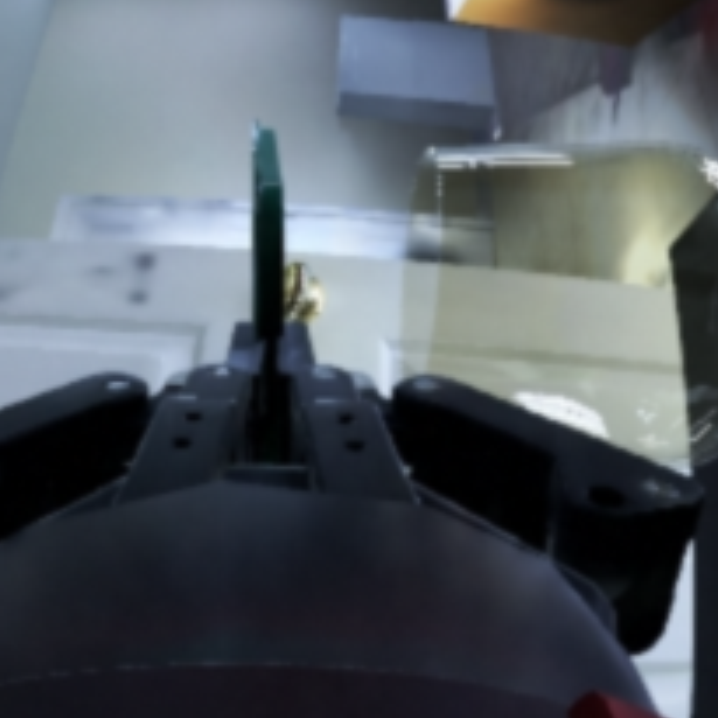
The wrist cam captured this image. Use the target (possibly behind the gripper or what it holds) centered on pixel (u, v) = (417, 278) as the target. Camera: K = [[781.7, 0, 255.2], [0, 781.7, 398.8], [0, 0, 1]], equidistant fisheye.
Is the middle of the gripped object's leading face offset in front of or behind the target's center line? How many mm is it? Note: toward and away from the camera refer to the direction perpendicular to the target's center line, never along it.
Hard to tell from this view: probably between 1 mm in front and 27 mm behind. I'd look again from closer, or from another side.
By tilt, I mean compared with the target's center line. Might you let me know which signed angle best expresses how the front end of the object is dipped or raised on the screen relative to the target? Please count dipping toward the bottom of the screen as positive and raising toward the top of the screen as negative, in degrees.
-4°
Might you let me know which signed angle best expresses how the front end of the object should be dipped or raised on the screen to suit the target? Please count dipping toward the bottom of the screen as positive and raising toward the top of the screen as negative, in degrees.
+4°
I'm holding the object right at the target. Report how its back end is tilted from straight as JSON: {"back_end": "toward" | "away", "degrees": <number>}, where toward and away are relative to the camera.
{"back_end": "toward", "degrees": 4}
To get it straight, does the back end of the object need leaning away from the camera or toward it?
Away from the camera
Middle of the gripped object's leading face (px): [276, 303]
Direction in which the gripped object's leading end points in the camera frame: [1.00, -0.01, 0.01]
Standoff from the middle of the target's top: 37 mm
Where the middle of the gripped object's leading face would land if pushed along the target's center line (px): [411, 313]
